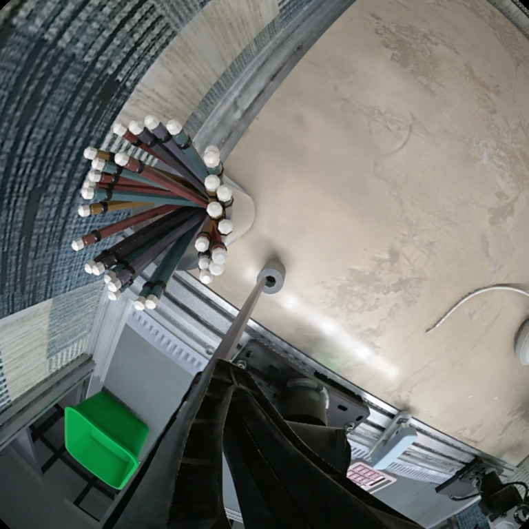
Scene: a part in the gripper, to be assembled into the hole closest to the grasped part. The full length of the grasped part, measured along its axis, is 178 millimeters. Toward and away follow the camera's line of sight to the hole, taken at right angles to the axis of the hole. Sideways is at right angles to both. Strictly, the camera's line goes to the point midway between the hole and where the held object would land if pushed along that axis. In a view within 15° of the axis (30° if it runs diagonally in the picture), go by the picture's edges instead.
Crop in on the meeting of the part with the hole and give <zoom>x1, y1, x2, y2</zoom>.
<zoom>220, 230, 320, 330</zoom>
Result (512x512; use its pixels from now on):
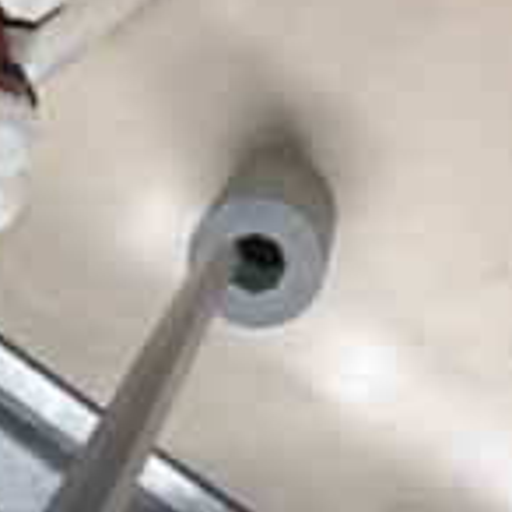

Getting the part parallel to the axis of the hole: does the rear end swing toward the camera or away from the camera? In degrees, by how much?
Away, 4 degrees

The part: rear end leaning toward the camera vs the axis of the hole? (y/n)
Yes

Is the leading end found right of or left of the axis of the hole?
Left

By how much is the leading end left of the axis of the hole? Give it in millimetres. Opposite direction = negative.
6.4

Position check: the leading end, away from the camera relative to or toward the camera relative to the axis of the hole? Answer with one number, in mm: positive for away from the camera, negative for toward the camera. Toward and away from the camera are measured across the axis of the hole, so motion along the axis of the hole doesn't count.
-3.1

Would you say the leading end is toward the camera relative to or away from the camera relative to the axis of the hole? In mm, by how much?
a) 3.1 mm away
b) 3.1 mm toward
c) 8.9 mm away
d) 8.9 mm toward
b

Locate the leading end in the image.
x=218, y=260

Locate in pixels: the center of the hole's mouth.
x=255, y=263

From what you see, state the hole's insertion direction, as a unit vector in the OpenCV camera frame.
[0.14, -0.20, 0.97]

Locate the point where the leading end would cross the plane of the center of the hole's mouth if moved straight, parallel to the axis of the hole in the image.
x=232, y=234

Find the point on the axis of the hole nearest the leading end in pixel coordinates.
x=242, y=291

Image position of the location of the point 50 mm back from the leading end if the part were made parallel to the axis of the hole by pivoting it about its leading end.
x=165, y=354
